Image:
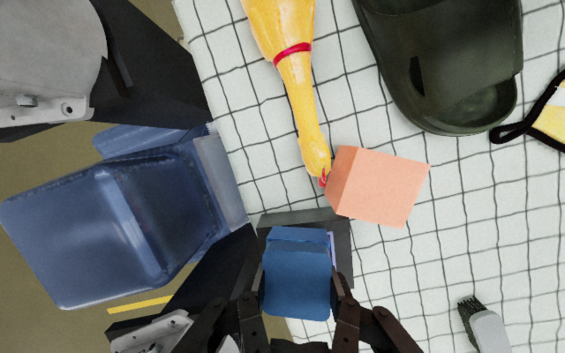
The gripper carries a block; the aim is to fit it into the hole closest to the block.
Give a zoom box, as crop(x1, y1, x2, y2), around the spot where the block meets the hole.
crop(220, 170, 360, 310)
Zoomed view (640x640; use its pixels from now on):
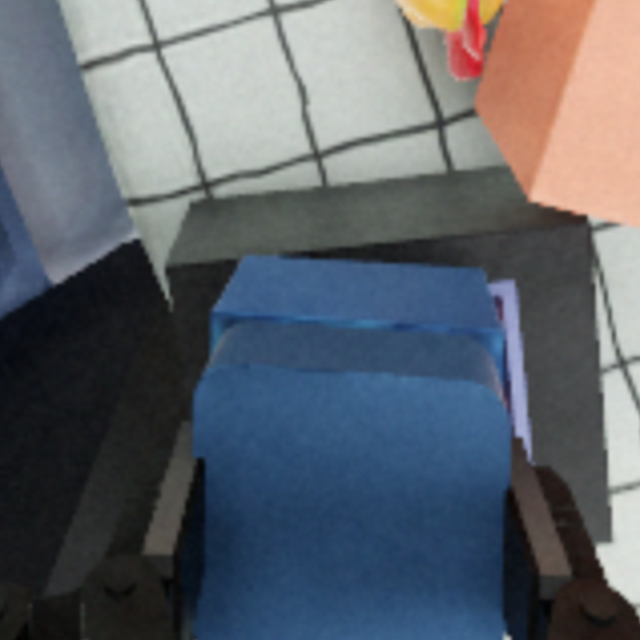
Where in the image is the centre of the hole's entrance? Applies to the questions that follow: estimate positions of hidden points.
[393, 414]
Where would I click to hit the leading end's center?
[359, 379]
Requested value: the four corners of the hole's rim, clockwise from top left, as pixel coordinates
[259, 319], [502, 294], [522, 506], [292, 525]
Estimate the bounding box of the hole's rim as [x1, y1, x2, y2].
[259, 294, 522, 525]
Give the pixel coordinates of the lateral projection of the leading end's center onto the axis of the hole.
[396, 439]
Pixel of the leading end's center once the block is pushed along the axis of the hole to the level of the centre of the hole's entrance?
[358, 357]
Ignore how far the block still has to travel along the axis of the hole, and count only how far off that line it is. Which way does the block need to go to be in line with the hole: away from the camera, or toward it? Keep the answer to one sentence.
It needs to go away from the camera.
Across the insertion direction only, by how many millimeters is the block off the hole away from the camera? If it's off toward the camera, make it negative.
-17.9 mm
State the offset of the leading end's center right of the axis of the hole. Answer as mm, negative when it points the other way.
-8.0
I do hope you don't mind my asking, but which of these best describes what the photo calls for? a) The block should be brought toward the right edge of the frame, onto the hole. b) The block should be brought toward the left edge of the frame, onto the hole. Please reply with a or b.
a
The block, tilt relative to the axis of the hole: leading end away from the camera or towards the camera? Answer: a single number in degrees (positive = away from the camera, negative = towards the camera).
10
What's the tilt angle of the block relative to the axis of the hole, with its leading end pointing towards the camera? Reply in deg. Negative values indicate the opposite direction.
-10
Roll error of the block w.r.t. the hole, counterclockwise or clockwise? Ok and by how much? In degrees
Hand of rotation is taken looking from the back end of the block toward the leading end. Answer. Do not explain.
clockwise, 8 degrees
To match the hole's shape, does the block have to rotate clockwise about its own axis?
no
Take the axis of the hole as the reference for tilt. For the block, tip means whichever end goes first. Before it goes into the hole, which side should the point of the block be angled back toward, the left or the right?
It should be angled back toward the left.
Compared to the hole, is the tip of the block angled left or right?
Right.
